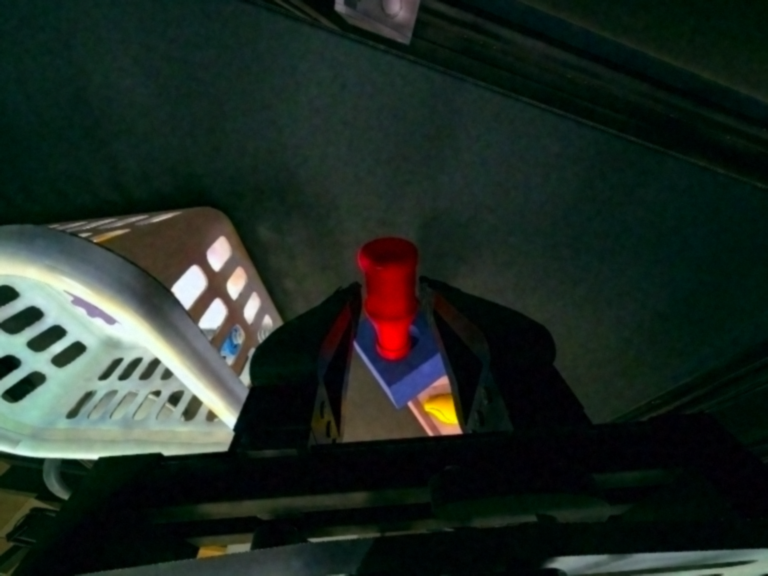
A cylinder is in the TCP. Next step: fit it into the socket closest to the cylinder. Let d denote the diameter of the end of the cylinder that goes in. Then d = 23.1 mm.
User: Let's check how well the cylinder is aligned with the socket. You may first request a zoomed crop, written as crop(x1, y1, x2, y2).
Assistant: crop(300, 260, 510, 470)
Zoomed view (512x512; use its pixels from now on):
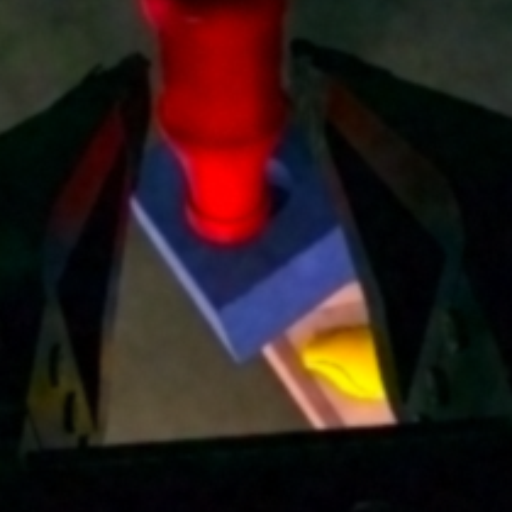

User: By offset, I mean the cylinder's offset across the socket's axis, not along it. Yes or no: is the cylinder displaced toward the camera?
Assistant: Yes

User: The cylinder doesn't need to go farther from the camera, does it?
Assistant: Yes, it does.
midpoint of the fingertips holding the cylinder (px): [219, 60]
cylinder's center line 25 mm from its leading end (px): [224, 146]
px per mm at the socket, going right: 3.3
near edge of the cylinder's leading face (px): [238, 243]
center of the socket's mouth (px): [247, 189]

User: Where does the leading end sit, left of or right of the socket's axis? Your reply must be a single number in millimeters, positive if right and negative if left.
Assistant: -7.4
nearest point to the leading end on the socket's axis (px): [240, 169]
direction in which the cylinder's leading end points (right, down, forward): [0.06, 0.80, 0.60]

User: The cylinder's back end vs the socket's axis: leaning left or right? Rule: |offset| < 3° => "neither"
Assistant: right

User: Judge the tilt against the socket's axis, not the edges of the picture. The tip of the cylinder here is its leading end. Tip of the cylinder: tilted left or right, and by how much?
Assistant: Left by 11°
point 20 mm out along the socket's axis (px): [232, 143]
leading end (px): [228, 211]
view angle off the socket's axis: 43°
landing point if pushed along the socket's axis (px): [235, 230]
